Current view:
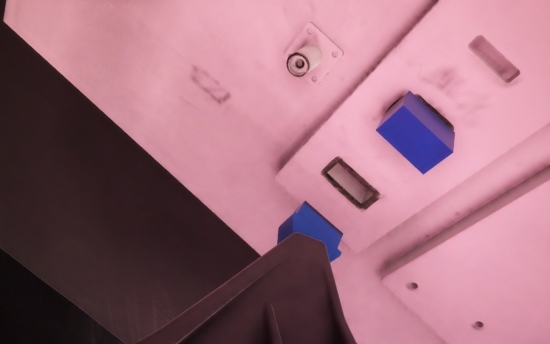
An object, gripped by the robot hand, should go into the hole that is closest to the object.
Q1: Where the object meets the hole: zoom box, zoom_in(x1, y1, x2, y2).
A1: zoom_in(280, 160, 400, 280)
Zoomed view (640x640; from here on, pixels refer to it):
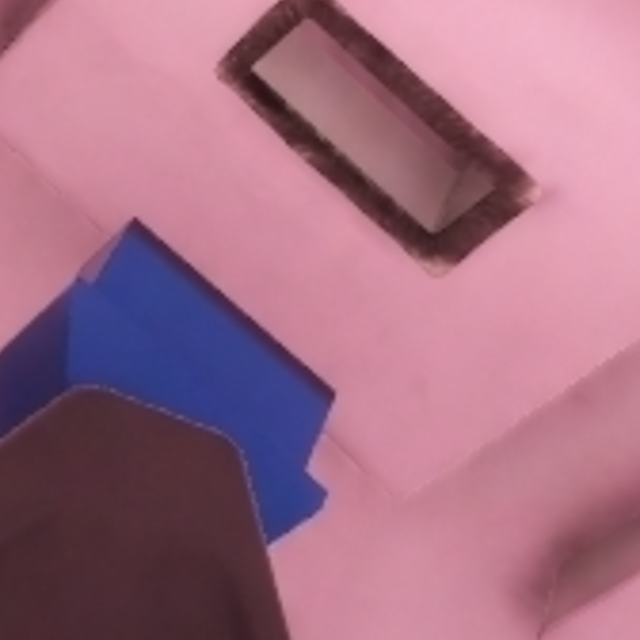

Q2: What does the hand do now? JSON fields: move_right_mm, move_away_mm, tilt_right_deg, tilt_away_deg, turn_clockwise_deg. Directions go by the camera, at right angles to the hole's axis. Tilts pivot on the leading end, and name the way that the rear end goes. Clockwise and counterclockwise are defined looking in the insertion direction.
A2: {"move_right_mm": 3.5, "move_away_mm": -6.5, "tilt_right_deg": -1, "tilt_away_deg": 0, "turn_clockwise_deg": 1}

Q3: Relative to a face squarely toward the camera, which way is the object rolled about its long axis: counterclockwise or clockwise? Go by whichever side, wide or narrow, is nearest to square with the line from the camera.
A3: clockwise
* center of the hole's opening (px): (370, 130)
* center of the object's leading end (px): (207, 328)
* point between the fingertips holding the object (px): (94, 461)
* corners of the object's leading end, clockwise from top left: (81, 266), (134, 215), (337, 392), (278, 438)
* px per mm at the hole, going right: 13.5
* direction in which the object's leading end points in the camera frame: [0.38, -0.47, 0.80]
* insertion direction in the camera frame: [0.40, -0.45, 0.80]
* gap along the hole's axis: 22.1 mm
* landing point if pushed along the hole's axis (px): (296, 170)
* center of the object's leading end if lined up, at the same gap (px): (288, 288)
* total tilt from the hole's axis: 1 degree
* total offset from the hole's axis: 7.4 mm
